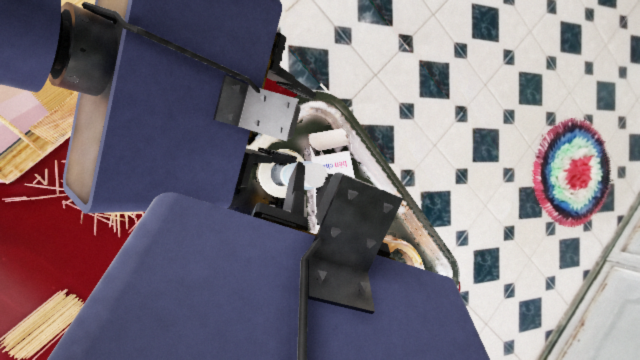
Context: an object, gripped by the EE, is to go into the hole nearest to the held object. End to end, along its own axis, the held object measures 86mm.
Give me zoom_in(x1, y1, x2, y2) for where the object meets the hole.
zoom_in(220, 130, 320, 230)
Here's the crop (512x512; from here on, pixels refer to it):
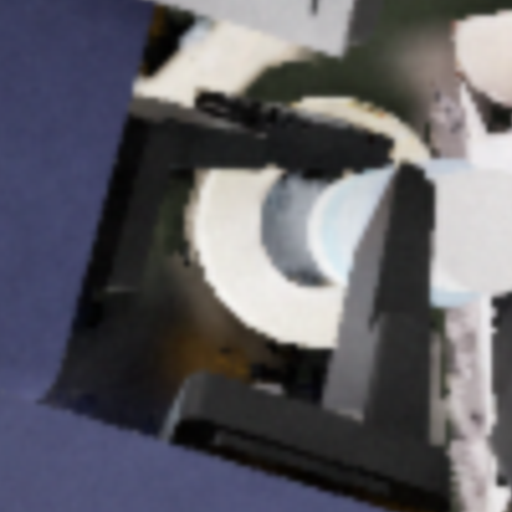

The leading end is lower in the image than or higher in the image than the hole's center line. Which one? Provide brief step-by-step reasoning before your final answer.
Leading end at (363, 232), hole at (328, 221)
Gap along the axis ≈ 11.6 mm
Pushed straight in, it lands at (351, 232)
Its miss has a component of 10.9 px toward the bottom of the picture
Scale that way ≈ 5.12 px/mm
Offset = 10.9 / 5.12 = 2.1 mm
Answer: lower

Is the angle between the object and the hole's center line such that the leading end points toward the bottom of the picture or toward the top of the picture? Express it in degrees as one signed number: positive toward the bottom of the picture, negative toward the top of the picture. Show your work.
Leading end at (363, 232)
50 mm back along its center line: (426, 231)
If it were straight, that would be at (426, 234)
The difference has a component of 2.5 px toward the top of the picture
At about 6.44 px/mm, that's 2.5 / 6.44 = 0.4 mm
Its tail end leans asin(0.4 / 50) = 0° that way
Answer: 0
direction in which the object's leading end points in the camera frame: [-0.29, -0.01, 0.96]
